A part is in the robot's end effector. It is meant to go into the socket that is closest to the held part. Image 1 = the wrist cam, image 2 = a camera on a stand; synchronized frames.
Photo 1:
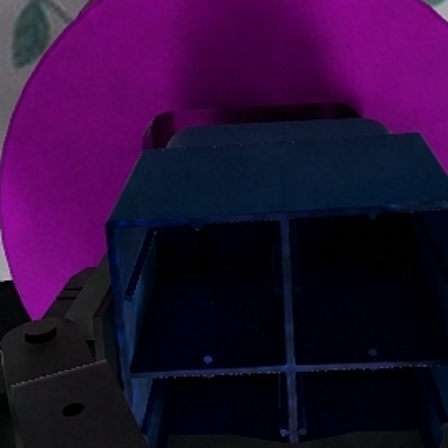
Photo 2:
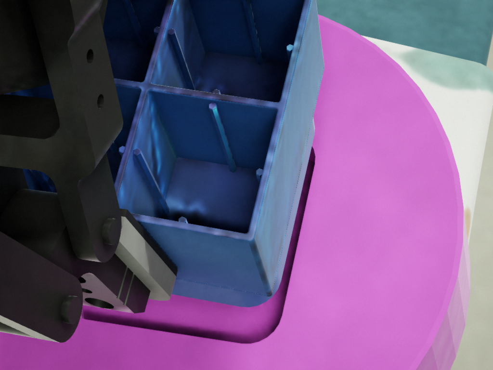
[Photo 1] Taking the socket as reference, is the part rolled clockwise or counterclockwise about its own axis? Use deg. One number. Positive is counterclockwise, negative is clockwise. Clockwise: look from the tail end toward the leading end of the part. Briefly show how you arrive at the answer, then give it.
Across its leading end, its midline runs from (172, 232) to (395, 223)
Matched to the socket, that would run from (172, 233) to (395, 222)
So it's rolled about 1° clockwise
=> -1
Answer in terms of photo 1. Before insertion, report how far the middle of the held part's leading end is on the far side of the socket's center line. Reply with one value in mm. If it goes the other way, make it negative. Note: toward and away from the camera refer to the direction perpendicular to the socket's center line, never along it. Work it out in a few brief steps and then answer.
Photo 1: leading end at (283, 227), socket at (258, 215)
Photo 2: leading end at (189, 189), socket at (189, 224)
Let g be the gap along the axis, d the offset away from photo 1's camera, and s the offset to the right in photo 1
s ≈ 6.5 mm
In photo 1 it looks 2.9 mm out along the axis: 0.35 g + 0.94 d - 0.05 s = 2.9
In photo 2 it looks 7.5 mm out along the axis: 0.48 g - 0.65 d + 0.59 s = 7.5
Solving: g = 8.2 mm, d = 0.4 mm
=> 0.4
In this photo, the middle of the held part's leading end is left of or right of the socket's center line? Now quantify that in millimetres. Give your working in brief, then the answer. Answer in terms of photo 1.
Leading end at (283, 227), socket at (258, 215)
Gap along the axis ≈ 8.2 mm
Pushed straight in, it lands at (282, 216)
Its miss has a component of 24.2 px right
Scale that way ≈ 3.69 px/mm
Offset = 24.2 / 3.69 = 6.6 mm
=> Right, 6.6 mm
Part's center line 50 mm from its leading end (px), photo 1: (289, 352)
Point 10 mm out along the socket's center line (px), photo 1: (258, 229)
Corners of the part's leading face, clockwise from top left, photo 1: (162, 126), (395, 115), (395, 321), (182, 329)
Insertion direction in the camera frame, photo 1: [0.02, -0.17, 0.99]
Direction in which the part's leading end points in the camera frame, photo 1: [0.02, -0.27, 0.96]
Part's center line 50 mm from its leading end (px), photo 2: (150, 96)
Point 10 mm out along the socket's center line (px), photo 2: (179, 208)
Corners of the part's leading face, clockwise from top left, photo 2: (114, 78), (320, 108), (274, 313), (53, 273)
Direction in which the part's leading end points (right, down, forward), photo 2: [0.13, 0.41, 0.90]
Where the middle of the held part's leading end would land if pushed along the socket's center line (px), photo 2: (197, 202)
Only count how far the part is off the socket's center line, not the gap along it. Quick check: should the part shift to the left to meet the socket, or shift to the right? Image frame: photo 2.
It should shift to the left.
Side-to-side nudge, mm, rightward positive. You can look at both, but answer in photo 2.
-2.2 mm
